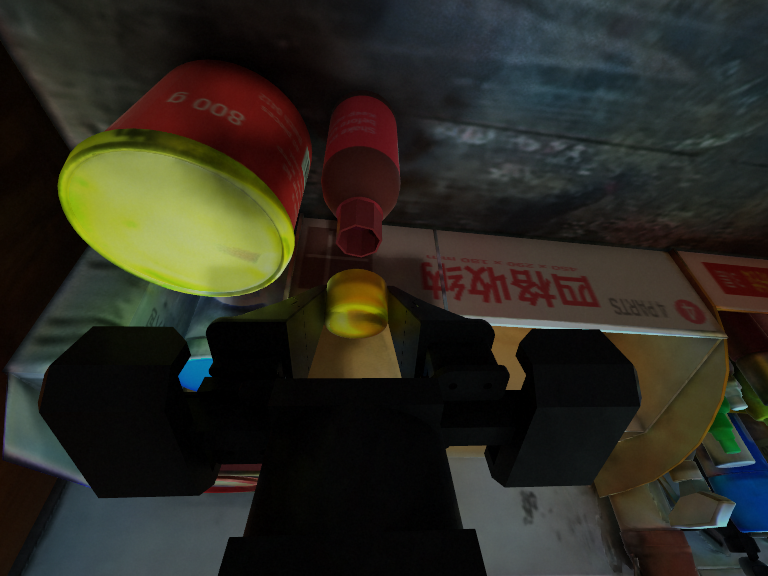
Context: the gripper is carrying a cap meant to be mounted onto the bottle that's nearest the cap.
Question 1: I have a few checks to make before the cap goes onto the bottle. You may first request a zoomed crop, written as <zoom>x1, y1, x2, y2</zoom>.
<zoom>250, 200, 400, 350</zoom>
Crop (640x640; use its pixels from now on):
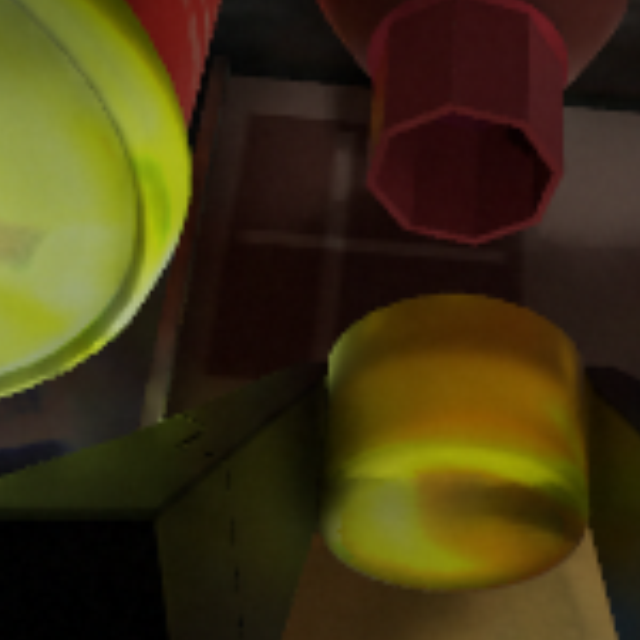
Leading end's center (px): [457, 364]
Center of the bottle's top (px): [463, 178]
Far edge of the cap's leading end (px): [454, 434]
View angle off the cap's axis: 52.8 degrees
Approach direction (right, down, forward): [-0.01, -0.80, 0.60]
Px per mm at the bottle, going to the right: 6.9
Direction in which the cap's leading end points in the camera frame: [-0.02, -0.80, 0.60]
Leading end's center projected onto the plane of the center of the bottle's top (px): [464, 202]
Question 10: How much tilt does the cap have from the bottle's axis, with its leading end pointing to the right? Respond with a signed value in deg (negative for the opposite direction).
-0.5
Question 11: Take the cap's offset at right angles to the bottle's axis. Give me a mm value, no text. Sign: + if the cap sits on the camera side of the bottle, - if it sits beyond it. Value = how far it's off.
-5
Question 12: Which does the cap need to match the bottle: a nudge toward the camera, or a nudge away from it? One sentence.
It needs a nudge toward the camera.
